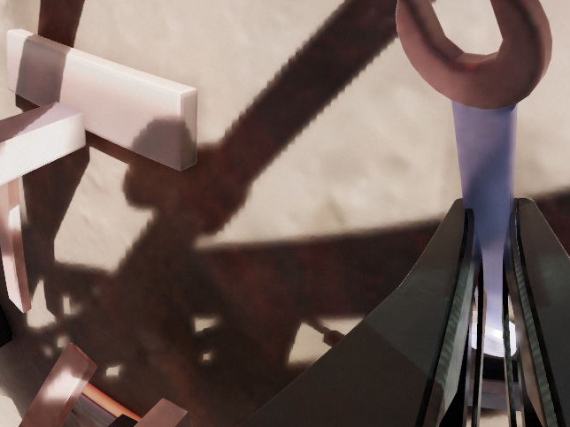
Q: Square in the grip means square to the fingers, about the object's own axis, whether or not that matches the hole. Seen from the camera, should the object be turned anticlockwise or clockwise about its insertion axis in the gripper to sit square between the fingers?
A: Anticlockwise

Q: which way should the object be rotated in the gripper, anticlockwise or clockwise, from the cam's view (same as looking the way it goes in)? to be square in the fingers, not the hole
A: anticlockwise

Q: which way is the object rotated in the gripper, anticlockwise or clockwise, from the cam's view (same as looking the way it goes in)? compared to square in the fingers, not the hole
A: clockwise

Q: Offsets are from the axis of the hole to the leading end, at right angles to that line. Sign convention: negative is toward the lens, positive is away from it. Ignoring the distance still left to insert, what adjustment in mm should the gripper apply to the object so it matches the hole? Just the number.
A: 0.7

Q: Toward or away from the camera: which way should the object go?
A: Away from the camera

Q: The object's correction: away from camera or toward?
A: Away from the camera.

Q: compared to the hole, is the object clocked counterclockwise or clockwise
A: clockwise

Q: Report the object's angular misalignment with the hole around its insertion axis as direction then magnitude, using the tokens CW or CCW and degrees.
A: CW 13

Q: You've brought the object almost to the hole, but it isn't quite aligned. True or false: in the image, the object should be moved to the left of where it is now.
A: False

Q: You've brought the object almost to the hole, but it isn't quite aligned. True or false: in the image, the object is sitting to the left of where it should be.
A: True

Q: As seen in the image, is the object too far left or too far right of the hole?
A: Too far left
